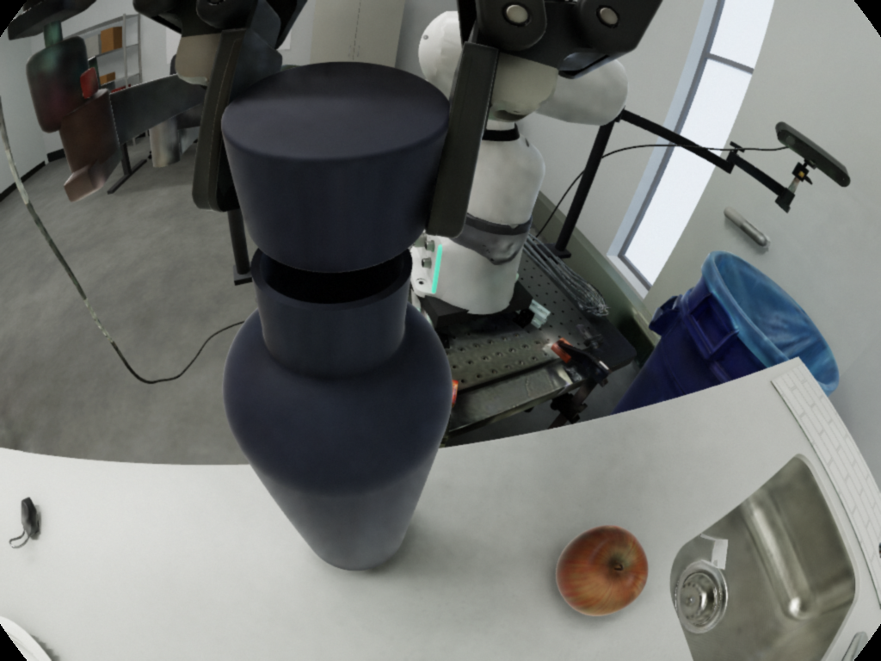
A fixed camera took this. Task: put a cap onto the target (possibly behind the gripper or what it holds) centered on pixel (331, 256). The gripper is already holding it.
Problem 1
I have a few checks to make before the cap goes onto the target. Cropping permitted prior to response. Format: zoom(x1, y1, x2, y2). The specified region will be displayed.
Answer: zoom(150, 10, 500, 360)
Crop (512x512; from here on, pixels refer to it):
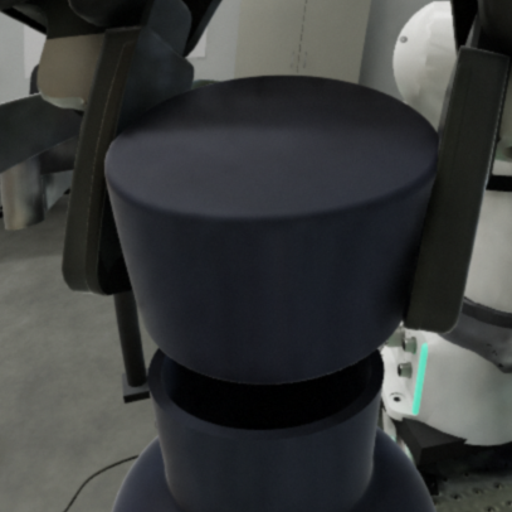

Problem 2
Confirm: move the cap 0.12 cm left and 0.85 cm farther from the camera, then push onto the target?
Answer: No. That move goes the wrong way. Tilt the cap's top 2° right and 16° farther from the camera, pivoting on its bottom. Shift the cap 0.12 cm left and 0.85 cm closer to the camera. Then slide it straight on.

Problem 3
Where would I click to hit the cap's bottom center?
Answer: (274, 279)

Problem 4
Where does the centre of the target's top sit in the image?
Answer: (266, 360)

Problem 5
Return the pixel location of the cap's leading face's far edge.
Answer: (275, 205)

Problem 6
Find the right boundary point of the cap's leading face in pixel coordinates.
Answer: (408, 278)

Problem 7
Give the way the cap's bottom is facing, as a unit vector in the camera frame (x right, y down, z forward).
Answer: [-0.19, 0.48, 0.86]

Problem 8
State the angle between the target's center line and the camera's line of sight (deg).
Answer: 56

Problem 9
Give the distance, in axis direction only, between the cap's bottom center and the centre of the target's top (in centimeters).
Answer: 0.94

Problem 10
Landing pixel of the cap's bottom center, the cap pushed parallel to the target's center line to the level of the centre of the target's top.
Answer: (273, 331)
